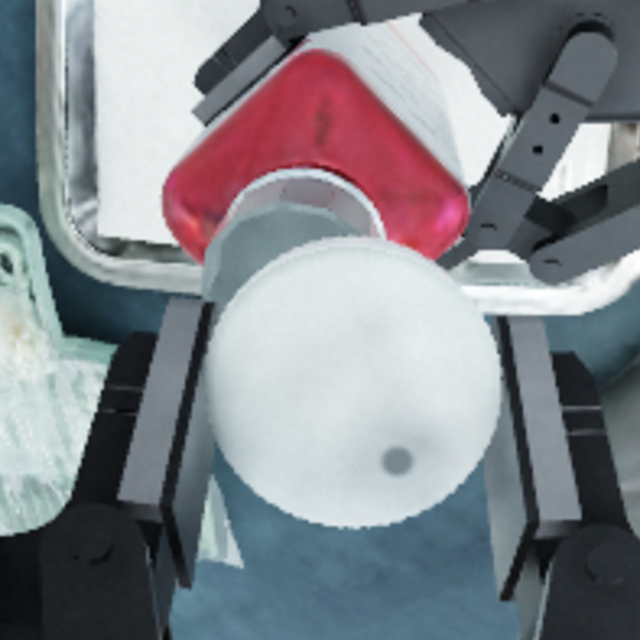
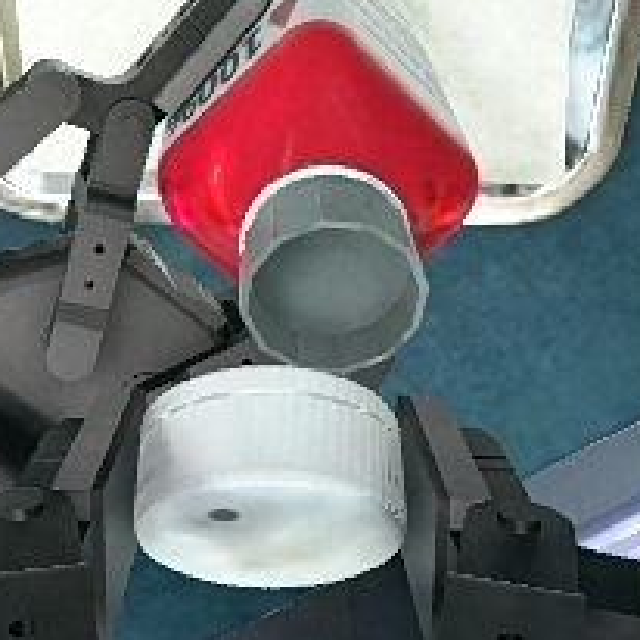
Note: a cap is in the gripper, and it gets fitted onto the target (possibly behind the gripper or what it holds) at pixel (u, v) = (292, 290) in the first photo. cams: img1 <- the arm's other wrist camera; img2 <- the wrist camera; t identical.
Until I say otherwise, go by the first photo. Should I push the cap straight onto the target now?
Not yet. Tilt the cap's rear end 19 deg away from the camera, pivoting on its leading end. Shift the cap 12.0 mm left and 3.8 mm away from the camera. Then push it straight on.

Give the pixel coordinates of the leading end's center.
(353, 368)

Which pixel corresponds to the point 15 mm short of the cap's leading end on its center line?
(352, 388)

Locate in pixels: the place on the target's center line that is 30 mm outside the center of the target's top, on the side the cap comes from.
(274, 368)

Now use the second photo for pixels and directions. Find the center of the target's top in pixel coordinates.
(332, 301)

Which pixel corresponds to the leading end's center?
(269, 433)

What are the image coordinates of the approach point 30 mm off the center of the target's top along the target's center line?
(346, 410)

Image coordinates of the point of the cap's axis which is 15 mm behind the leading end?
(269, 524)

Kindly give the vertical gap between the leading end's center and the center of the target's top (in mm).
32.4 mm

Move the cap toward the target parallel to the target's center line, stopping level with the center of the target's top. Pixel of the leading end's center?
(266, 312)

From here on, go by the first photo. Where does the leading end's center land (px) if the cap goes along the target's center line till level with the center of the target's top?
(359, 282)
